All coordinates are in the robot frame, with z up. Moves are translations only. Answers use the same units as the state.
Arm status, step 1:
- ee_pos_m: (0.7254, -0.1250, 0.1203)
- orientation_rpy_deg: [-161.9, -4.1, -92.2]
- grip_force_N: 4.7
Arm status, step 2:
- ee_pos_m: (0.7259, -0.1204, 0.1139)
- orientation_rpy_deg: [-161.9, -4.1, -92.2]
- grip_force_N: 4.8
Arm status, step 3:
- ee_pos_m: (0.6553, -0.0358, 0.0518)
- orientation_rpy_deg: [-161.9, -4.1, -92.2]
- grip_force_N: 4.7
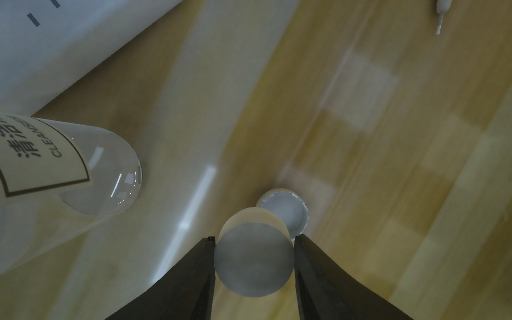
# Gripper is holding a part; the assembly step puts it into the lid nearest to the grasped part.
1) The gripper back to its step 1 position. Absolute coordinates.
(0.7254, -0.1250, 0.1203)
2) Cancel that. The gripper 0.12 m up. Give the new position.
(0.6553, -0.0358, 0.1718)
